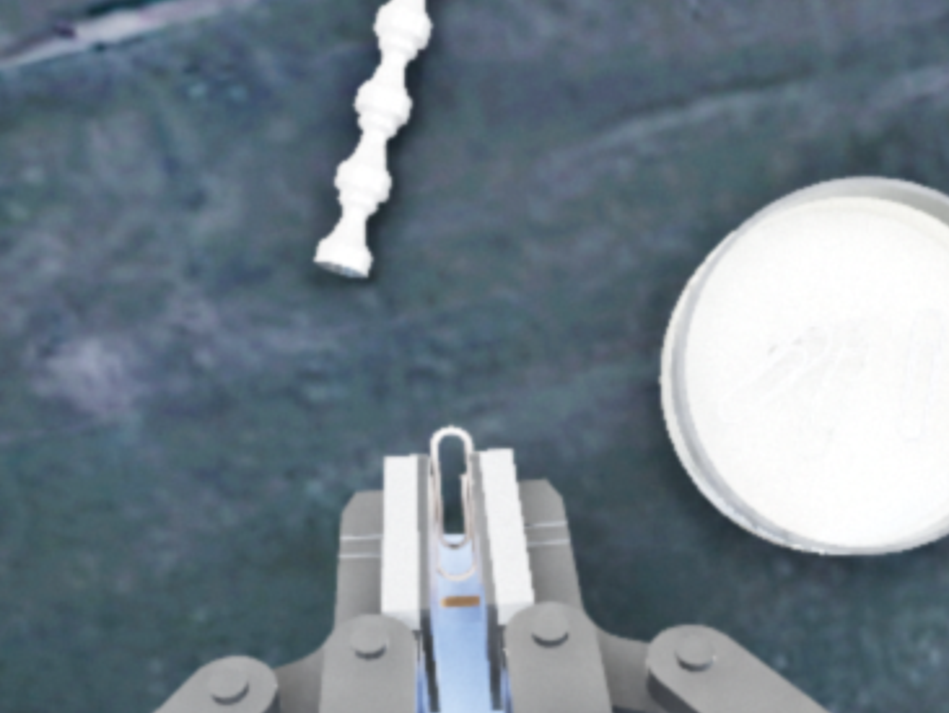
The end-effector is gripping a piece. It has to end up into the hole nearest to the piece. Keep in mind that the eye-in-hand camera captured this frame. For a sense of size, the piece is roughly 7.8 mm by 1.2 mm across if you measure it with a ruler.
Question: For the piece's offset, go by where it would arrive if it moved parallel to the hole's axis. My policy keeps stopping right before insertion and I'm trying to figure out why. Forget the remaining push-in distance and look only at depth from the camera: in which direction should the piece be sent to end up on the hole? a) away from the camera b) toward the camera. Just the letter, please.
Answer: a
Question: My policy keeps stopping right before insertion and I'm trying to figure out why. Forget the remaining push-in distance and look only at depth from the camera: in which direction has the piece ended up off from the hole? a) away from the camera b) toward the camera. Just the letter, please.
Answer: b
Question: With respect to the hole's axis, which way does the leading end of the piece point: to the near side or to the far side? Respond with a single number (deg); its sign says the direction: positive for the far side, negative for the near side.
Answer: -1
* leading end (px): (458, 580)
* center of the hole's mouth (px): (470, 600)
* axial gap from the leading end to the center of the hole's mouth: 5 mm
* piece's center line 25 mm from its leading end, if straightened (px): (451, 447)
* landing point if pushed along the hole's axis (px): (459, 607)
